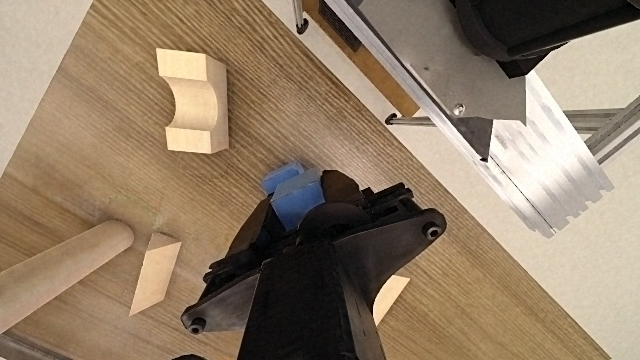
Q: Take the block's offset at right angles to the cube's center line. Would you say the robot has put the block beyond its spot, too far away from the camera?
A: No

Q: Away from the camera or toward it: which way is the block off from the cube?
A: toward

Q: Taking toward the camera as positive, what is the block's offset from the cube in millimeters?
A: 5 mm

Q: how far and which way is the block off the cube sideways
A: 13 mm right
